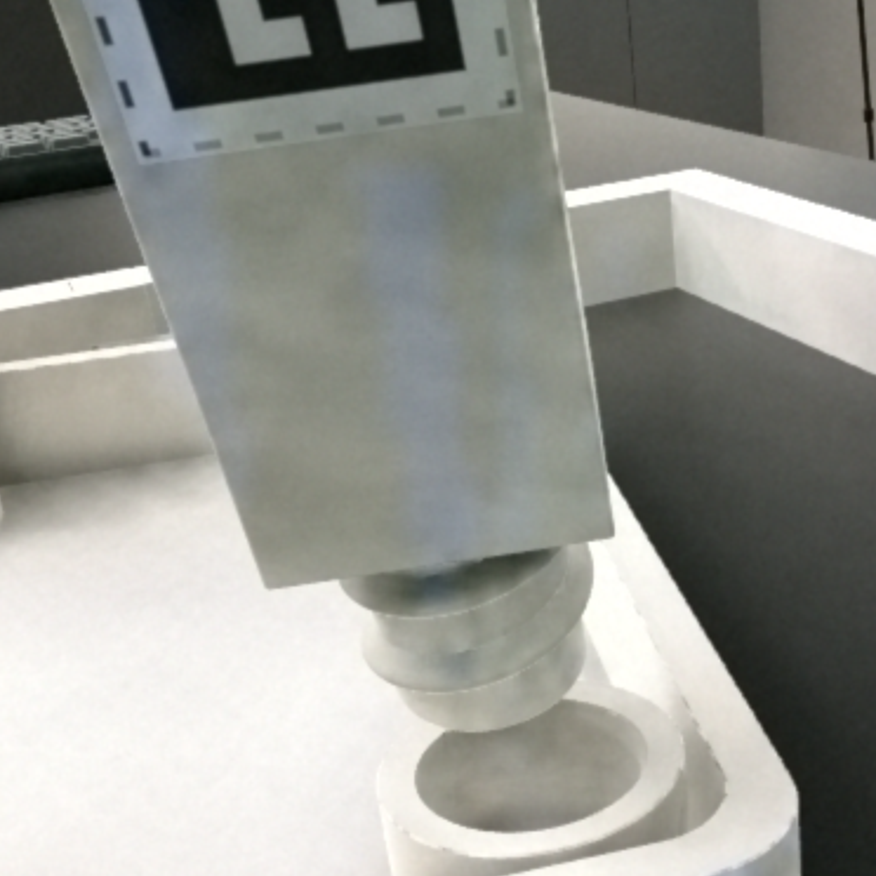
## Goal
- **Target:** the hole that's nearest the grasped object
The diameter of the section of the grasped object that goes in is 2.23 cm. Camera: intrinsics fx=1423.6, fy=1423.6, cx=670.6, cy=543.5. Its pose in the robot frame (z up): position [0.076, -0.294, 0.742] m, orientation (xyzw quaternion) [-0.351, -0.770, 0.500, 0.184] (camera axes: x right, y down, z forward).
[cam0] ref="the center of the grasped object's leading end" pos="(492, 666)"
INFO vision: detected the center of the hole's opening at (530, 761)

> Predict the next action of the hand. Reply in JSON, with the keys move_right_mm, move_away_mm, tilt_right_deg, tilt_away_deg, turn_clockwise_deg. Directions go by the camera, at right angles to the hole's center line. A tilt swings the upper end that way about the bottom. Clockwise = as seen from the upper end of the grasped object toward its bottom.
{"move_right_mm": 2.6, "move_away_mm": -2.4, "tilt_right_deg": 4, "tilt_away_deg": 12, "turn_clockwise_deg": 0}
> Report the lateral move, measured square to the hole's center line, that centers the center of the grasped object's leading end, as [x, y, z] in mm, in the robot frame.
[-0.7, 3.5, 0.0]
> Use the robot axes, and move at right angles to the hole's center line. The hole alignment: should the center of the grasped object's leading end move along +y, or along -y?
+y
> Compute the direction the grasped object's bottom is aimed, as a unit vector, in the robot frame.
[-0.18, -0.13, -0.97]
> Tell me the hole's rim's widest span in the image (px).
231 px
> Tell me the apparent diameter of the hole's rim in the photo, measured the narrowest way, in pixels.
128 px
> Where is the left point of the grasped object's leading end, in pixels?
(395, 685)
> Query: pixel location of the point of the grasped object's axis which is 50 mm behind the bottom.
(384, 225)
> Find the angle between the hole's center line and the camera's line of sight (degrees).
56°
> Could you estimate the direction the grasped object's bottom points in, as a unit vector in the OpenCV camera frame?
[0.10, 0.78, 0.62]
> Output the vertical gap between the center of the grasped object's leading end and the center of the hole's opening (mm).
10.7 mm
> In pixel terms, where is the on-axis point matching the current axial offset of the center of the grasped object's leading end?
(518, 674)
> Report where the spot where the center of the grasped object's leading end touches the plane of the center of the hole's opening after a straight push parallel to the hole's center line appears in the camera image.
(504, 752)
